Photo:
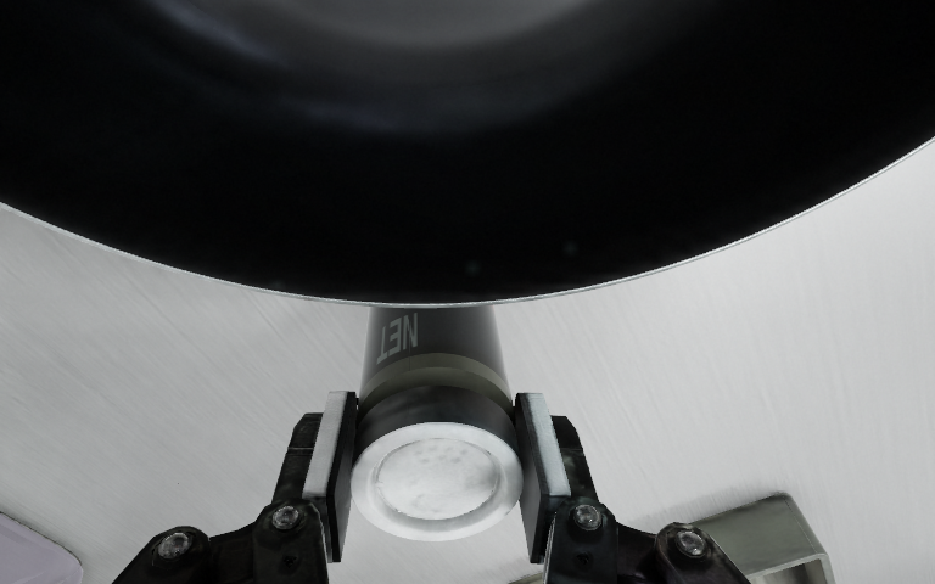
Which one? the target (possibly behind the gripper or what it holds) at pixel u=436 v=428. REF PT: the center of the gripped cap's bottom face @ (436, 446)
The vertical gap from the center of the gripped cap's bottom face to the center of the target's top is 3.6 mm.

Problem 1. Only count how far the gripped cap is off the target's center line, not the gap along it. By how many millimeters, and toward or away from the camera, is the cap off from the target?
2.8 mm away from the camera.
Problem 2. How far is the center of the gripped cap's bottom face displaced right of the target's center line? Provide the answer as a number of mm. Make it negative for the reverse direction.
-0.2
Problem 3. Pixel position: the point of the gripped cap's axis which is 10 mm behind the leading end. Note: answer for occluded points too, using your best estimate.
(436, 478)
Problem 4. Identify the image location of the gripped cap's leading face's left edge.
(354, 449)
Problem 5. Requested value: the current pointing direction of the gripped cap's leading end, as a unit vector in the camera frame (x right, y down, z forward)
[-0.06, -0.54, 0.84]
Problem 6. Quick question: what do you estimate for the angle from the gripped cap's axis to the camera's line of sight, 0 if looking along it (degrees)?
47
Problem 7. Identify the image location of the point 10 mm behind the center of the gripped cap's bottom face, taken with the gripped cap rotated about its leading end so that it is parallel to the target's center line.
(436, 478)
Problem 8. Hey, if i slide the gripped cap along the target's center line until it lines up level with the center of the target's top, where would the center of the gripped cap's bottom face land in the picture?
(435, 436)
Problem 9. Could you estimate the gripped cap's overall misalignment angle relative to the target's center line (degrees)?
1
